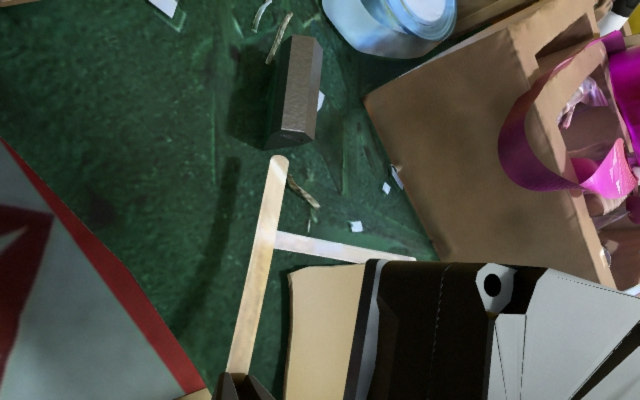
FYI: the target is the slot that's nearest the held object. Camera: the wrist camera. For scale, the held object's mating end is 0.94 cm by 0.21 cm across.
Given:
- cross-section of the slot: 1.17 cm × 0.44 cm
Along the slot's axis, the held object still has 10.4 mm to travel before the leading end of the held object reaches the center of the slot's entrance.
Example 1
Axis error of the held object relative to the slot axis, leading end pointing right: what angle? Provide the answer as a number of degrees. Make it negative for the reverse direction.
4.7
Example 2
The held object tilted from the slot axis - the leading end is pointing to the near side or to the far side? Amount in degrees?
3.5° to the far side
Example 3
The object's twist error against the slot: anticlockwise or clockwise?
The twist error is anticlockwise.
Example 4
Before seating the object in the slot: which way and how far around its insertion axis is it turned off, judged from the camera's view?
counterclockwise 22.9°
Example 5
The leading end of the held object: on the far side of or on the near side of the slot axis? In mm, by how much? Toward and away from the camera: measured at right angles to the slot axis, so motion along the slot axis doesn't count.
1.5 mm to the near side
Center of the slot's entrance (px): (292, 137)
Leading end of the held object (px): (280, 156)
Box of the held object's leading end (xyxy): [272, 153, 288, 158]
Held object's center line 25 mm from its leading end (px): (270, 206)
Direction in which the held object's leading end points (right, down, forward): [0.17, -0.95, 0.26]
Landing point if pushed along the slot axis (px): (283, 135)
